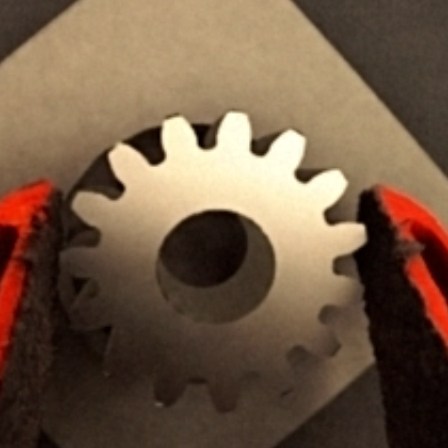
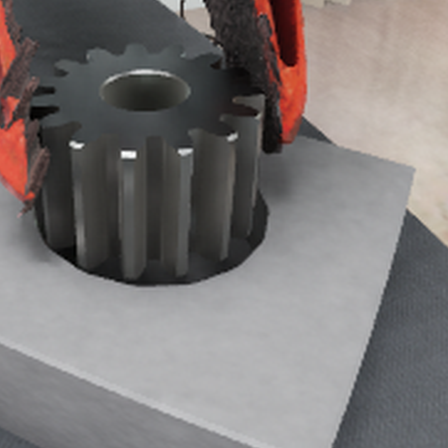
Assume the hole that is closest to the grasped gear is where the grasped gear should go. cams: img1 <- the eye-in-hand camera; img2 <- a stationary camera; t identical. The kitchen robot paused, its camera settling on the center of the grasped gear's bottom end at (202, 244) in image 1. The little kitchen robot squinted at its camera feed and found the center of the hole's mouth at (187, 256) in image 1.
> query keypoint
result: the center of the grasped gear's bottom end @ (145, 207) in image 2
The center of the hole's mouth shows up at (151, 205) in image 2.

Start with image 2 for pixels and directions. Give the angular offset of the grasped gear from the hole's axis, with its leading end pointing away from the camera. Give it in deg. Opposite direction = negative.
-1
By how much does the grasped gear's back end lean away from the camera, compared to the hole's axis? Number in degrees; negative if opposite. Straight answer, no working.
+1
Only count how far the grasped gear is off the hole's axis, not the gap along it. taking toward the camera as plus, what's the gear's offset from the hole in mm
+3 mm
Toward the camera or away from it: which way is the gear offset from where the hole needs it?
Toward
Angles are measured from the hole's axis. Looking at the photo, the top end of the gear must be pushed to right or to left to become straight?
right
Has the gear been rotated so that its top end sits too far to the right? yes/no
no
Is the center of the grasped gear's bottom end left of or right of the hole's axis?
Left
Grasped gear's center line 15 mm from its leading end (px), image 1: (210, 256)
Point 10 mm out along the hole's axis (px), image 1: (189, 263)
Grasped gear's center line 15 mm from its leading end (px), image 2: (145, 140)
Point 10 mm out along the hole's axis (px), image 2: (153, 163)
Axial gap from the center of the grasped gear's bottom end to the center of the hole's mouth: 2 mm
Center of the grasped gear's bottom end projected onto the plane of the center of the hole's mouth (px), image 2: (145, 215)
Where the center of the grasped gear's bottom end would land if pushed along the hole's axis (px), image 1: (202, 243)
